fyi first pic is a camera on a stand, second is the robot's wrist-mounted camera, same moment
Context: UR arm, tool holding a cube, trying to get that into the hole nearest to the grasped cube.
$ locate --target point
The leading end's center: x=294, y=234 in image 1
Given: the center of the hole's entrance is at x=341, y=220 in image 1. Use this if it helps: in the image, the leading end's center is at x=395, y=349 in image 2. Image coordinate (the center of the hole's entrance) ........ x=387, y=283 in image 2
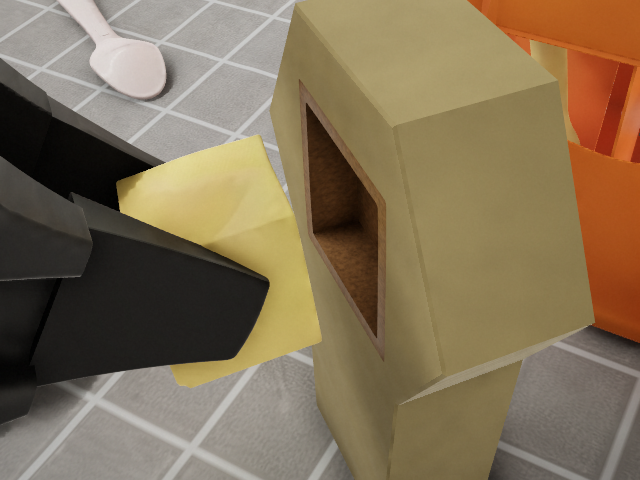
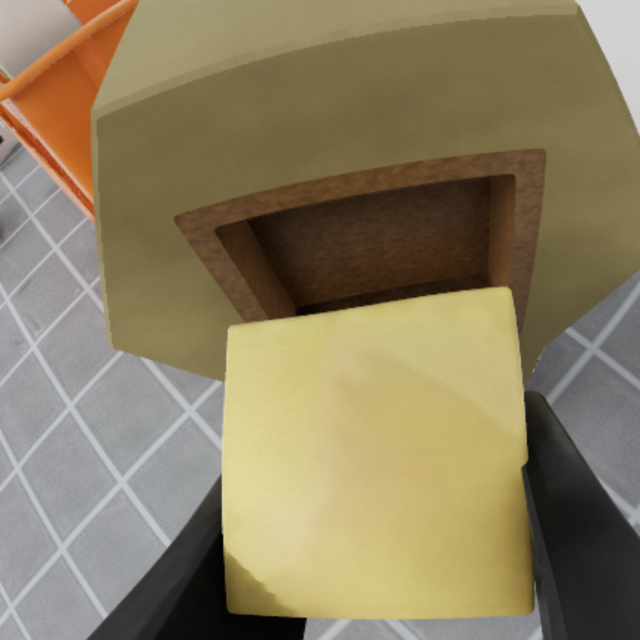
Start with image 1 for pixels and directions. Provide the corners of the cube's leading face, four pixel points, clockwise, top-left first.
x=260, y=132, x=295, y=214, x=328, y=338, x=293, y=249

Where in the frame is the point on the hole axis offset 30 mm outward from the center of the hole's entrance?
x=216, y=258

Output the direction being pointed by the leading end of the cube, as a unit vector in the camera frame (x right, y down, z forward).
[0.95, -0.31, 0.08]

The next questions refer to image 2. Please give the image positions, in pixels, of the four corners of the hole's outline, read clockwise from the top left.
x=211, y=228, x=523, y=166, x=503, y=327, x=298, y=364

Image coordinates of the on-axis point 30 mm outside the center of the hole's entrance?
x=420, y=473

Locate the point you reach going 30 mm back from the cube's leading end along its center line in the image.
x=405, y=564

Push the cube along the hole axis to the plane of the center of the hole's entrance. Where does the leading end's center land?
x=384, y=284

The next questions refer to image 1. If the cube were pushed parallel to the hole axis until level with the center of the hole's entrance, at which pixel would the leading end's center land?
x=340, y=220

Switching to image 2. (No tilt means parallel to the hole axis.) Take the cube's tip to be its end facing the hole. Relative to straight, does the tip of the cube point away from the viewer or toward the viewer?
toward

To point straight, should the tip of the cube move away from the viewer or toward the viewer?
away

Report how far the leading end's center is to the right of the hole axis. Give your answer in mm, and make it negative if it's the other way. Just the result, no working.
-0.5

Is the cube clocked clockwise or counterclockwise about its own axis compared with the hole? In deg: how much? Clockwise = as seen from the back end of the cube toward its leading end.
Counterclockwise, 7°

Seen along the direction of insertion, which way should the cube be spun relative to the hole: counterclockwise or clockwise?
It should be spun clockwise.

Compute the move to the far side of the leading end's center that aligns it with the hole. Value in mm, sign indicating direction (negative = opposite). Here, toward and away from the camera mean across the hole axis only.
-0.2
